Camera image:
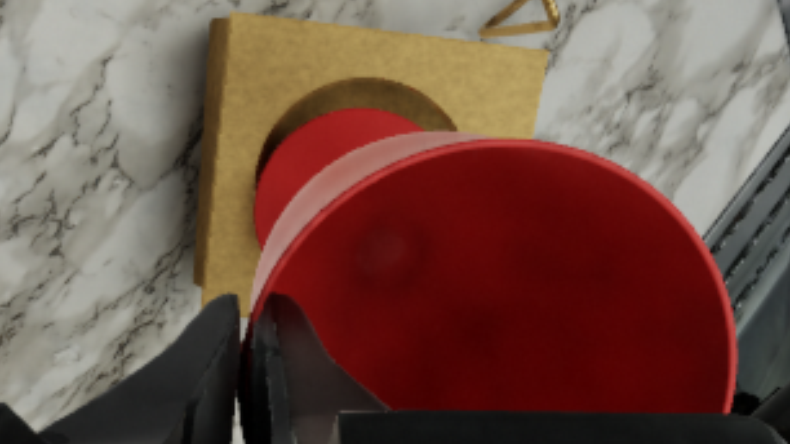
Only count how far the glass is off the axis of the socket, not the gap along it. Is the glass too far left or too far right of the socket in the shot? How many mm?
Left, 3 mm
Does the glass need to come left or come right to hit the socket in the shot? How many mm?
Right, 3 mm
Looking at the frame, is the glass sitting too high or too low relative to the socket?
Too low
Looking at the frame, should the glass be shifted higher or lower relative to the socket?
Higher
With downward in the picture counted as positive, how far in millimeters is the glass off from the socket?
+8 mm
